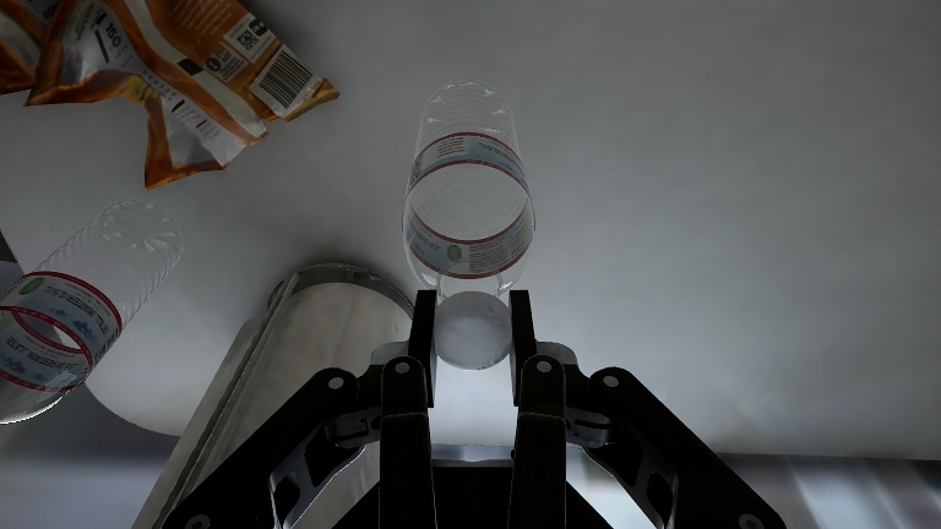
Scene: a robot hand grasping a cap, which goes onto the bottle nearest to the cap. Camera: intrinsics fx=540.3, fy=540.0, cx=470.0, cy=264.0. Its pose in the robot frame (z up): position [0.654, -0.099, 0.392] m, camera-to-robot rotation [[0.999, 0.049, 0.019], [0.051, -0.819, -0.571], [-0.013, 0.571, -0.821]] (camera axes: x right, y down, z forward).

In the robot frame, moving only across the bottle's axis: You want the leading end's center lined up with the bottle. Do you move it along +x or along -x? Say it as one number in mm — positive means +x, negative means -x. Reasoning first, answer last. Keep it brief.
Move right ≈ -1.5 mm, along [1.00, 0.04, 0.00]
Move farther from the camera ≈ 6.9 mm, along [0.04, -1.00, 0.00]
x: -1.5 × 1.0 + 6.9 × 0.04 = -1.2 mm
Final answer: -1.2
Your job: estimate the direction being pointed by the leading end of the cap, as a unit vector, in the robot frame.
[0.00, 0.00, -1.00]
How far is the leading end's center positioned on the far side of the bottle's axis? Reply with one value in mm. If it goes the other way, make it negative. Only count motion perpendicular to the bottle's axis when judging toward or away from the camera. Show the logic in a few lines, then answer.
Leading end at (472, 321), bottle at (468, 301)
Gap along the axis ≈ 20.2 mm
Pushed straight on, it lands at (473, 287)
Its miss has a component of 13.9 px closer to the camera
Scale that way ≈ 2.02 px/mm
Offset = 13.9 / 2.02 = 6.9 mm
Final answer: -6.9
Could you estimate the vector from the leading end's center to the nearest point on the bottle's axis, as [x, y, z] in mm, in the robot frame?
[-1.2, -6.9, 0.0]
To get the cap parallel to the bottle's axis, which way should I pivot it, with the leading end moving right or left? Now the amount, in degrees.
0°
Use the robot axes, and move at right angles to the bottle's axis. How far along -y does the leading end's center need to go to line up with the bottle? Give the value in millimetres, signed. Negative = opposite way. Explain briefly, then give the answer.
Move right ≈ -1.5 mm, along [1.00, 0.04, 0.00]
Move farther from the camera ≈ 6.9 mm, along [0.04, -1.00, 0.00]
y: -1.5 × 0.04 + 6.9 × -1.0 = -7.0 mm
Final answer: +7.0
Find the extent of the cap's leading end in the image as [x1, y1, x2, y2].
[432, 290, 512, 350]
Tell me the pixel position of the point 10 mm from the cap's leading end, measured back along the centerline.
(472, 341)
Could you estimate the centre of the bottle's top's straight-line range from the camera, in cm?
21.3 cm
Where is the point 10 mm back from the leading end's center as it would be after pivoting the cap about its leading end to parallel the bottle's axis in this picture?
(472, 341)
